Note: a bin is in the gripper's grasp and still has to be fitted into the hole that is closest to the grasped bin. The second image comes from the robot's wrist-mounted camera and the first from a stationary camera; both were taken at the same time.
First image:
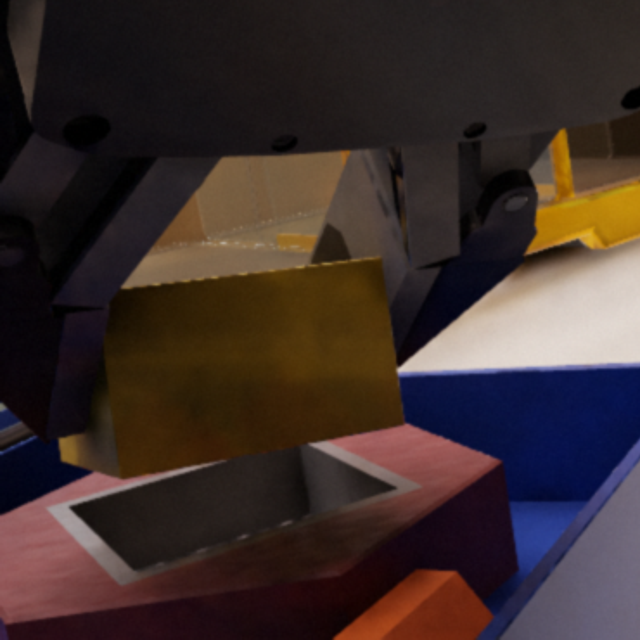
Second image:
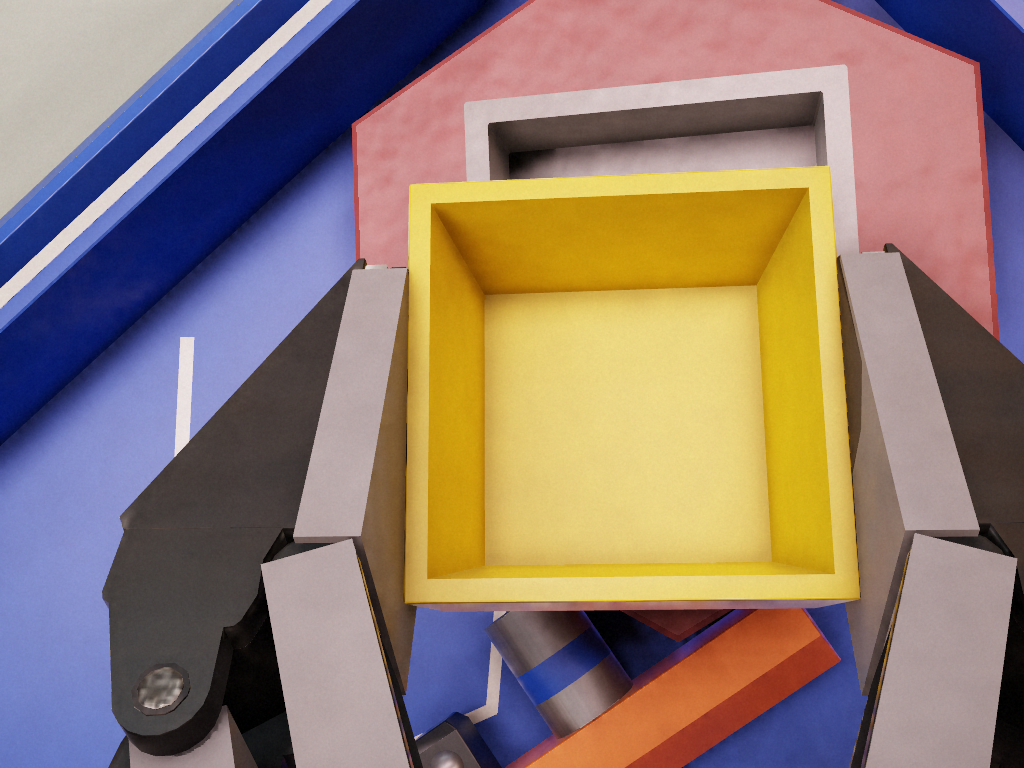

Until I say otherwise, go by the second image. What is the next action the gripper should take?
Swing the bin's top 4.9 deg left and 8.7 deg down in the image, pivoting on its lower end. Shift the bin 3.9 mm right and 22.7 mm up in the image. Then slide it straight in.
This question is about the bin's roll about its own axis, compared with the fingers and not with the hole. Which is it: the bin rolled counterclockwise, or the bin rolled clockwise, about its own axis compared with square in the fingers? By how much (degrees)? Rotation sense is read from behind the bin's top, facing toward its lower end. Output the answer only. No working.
counterclockwise, 0.3 deg
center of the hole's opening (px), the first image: [227, 497]
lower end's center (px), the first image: [227, 444]
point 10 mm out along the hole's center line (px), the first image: [218, 447]
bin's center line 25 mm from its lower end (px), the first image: [207, 299]
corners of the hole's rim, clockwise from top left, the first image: [67, 506], [298, 439], [398, 488], [136, 573]
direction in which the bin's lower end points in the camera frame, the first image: [0.13, 0.99, 0.02]
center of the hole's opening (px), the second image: [659, 272]
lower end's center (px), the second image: [622, 427]
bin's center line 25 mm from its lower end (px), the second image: [622, 385]
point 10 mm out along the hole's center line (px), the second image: [655, 260]
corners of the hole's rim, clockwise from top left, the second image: [487, 122], [823, 90], [844, 433], [500, 448]
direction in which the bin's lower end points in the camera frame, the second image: [0.10, 0.22, 0.97]
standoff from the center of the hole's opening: 16.4 mm
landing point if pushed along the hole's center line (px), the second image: [632, 431]
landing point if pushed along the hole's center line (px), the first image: [244, 534]
